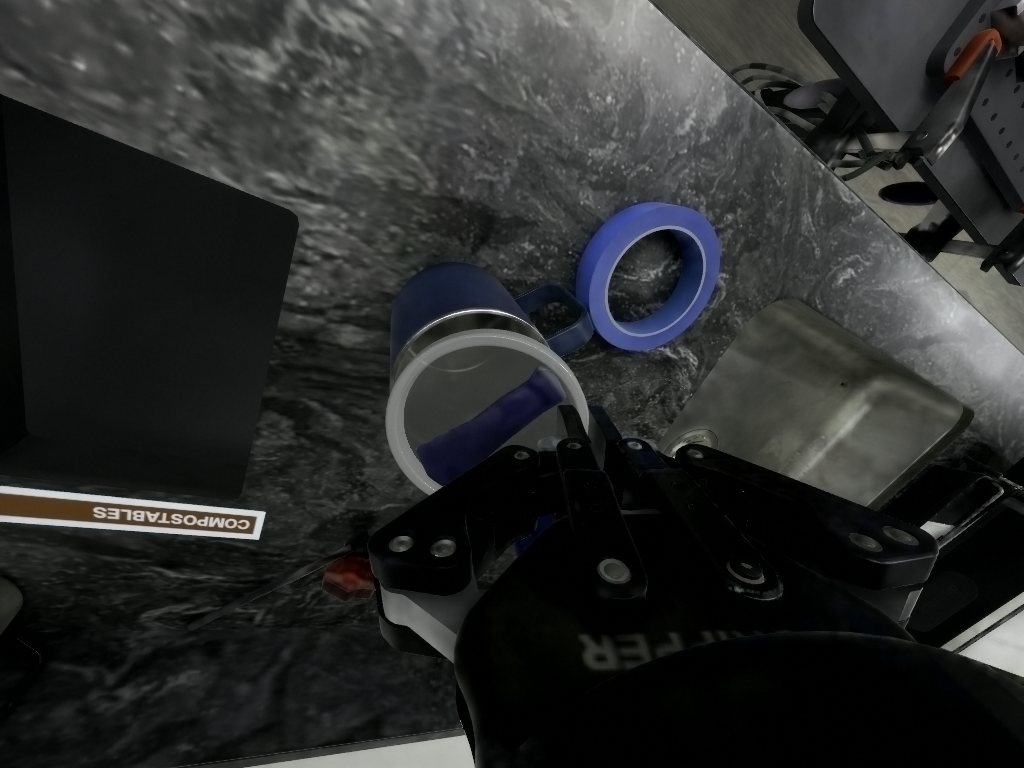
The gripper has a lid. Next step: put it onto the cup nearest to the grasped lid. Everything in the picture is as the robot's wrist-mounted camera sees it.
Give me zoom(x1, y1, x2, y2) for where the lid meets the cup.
zoom(300, 250, 660, 610)
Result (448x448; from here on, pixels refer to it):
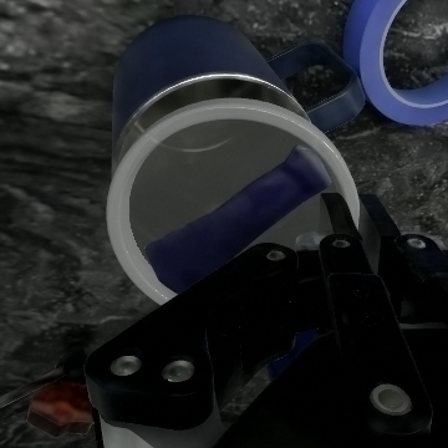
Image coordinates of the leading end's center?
(234, 216)
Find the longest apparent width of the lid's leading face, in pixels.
244
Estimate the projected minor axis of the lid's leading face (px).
215
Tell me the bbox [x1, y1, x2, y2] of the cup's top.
[111, 73, 319, 255]
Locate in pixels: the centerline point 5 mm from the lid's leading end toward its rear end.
(234, 222)
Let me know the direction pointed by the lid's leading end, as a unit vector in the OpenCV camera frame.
[-0.01, -0.39, 0.92]
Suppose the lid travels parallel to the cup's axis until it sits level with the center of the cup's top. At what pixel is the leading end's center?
(221, 176)
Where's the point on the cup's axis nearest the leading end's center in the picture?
(234, 213)
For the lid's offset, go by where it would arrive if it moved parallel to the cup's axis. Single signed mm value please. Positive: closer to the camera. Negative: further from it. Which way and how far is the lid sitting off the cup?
-1.2
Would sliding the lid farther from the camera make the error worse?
Yes
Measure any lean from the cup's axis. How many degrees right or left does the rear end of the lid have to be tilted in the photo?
11° right.
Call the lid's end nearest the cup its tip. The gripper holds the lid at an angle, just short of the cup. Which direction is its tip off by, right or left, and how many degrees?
Right, 11 degrees
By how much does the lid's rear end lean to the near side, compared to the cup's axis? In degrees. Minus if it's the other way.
+12
